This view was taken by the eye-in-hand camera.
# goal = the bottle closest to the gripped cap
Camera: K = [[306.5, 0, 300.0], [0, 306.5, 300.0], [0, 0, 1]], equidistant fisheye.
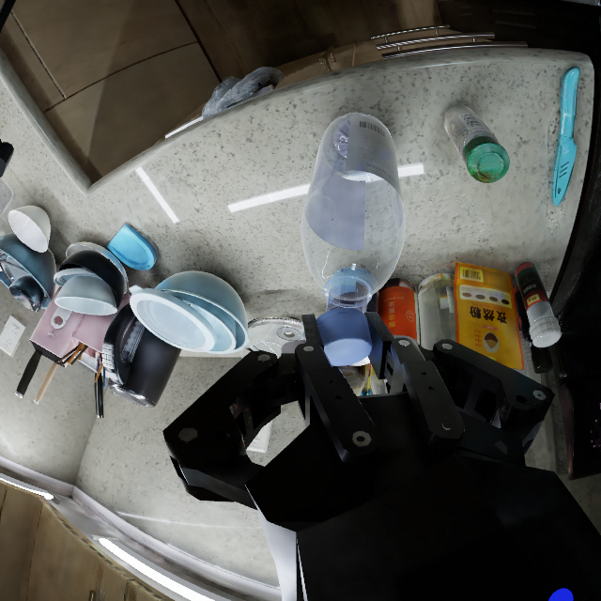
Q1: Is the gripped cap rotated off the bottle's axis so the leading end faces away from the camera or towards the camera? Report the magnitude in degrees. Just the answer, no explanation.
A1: away, 3°
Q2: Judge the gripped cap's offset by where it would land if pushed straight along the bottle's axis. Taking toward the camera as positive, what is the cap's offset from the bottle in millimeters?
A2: 5.4 mm
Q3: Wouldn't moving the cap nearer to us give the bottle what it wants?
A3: No
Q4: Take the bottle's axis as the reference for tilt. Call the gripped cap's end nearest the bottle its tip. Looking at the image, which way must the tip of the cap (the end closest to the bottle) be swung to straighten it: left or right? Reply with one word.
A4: right
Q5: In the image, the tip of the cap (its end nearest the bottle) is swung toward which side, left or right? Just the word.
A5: left
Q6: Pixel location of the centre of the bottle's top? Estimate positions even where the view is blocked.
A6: (345, 316)
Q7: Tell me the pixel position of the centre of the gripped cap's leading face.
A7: (340, 324)
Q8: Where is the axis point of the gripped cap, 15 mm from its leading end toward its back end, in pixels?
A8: (344, 347)
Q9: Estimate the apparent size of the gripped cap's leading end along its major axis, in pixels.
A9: 54 px
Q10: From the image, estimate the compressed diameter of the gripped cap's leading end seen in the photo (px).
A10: 31 px
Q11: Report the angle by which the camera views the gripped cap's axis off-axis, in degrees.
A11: 55°
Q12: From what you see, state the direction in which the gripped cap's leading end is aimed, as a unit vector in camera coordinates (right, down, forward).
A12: [-0.05, -0.76, 0.65]
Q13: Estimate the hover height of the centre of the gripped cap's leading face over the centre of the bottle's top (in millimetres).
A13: 9.7 mm
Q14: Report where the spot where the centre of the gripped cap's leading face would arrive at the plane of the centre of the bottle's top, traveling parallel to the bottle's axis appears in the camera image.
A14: (342, 310)
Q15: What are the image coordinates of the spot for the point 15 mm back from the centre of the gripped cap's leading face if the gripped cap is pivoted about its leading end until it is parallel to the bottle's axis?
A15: (337, 348)
